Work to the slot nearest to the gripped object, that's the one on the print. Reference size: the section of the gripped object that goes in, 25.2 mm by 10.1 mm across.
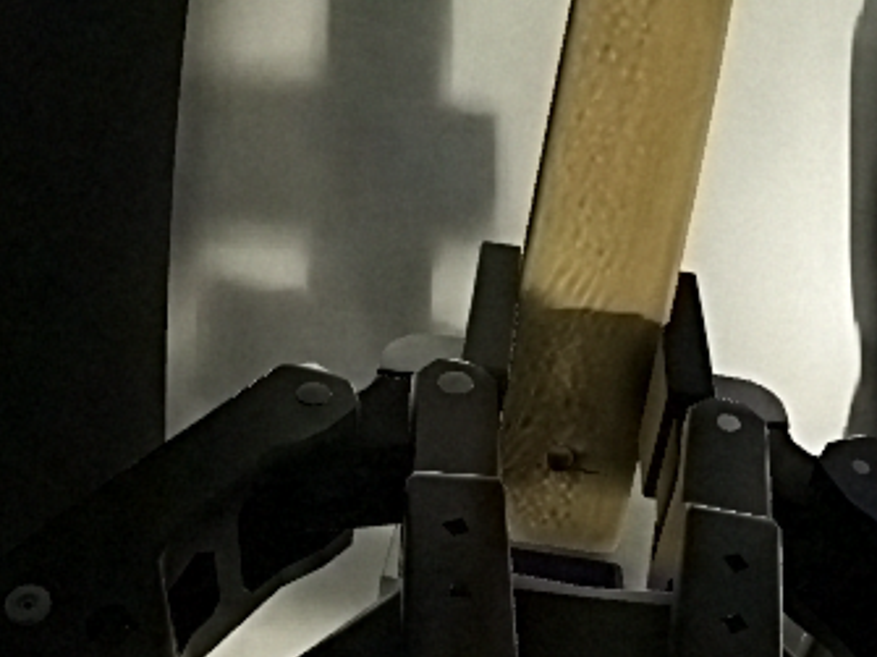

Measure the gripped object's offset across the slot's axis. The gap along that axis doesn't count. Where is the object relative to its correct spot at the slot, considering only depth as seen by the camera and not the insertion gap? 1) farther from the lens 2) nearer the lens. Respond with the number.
1
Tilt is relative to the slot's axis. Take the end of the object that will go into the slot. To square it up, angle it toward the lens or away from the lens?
Toward the lens
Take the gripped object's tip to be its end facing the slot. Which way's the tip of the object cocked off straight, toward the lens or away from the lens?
Away
